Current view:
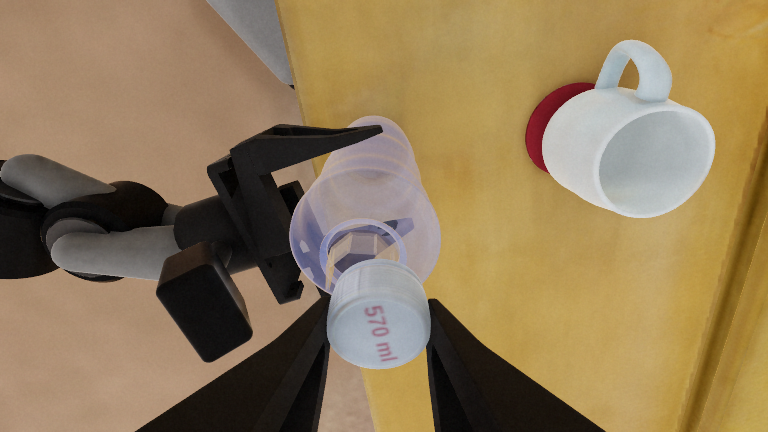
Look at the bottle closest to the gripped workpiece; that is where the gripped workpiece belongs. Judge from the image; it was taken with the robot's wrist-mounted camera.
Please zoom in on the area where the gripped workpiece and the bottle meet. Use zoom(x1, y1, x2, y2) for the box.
zoom(300, 220, 480, 400)
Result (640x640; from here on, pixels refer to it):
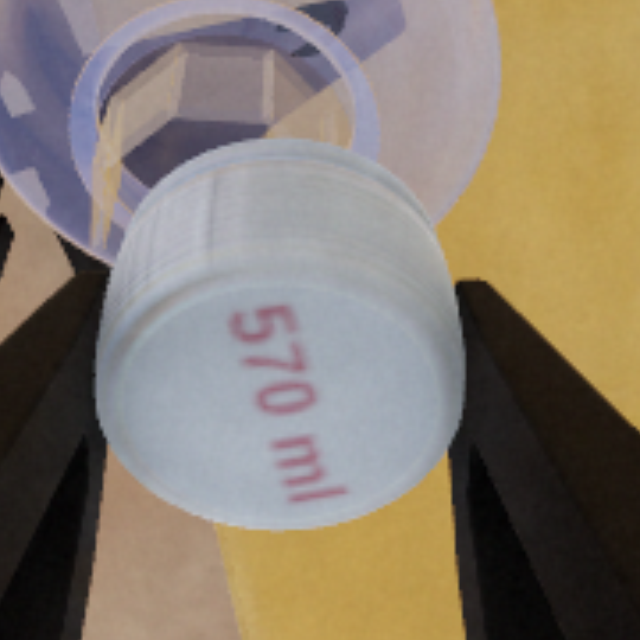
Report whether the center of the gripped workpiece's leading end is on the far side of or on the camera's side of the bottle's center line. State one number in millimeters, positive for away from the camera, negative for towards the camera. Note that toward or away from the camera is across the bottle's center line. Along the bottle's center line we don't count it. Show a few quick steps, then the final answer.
Leading end at [281, 268], bottle at [213, 216]
Gap along the axis ≈ 7.9 mm
Pushed straight on, it lands at [281, 224]
Its miss has a component of 3.6 px away from the camera
Scale that way ≈ 8.0 px/mm
Offset = 3.6 / 8.0 = 0.4 mm
Answer: 0.4
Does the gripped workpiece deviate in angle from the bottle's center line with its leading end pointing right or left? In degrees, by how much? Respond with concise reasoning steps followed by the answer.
Leading end at [281, 268]
10 mm back along its center line: [280, 339]
If it were straight, that would be at [280, 333]
The difference has a component of 0.8 px right
At about 10.8 px/mm, that's 0.8 / 10.8 = 0.1 mm
Its rear end leans asin(0.1 / 10) = 1° that way, so its leading end points left
Answer: left, 1°
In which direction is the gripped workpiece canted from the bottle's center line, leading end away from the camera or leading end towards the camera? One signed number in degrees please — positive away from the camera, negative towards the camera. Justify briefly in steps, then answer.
If it were straight, the gripped workpiece would be seen about 36° from end-on
It's seen about 40° from end-on
Its rear end leans 40 - 36 = 4° away from the camera, so its leading end points towards the camera
Answer: -4
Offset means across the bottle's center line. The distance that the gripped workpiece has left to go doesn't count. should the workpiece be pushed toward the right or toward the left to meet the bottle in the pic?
toward the left
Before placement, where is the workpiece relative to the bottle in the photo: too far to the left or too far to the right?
It's too far to the right.
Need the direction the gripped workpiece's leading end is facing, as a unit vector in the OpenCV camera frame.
[-0.01, -0.45, 0.90]
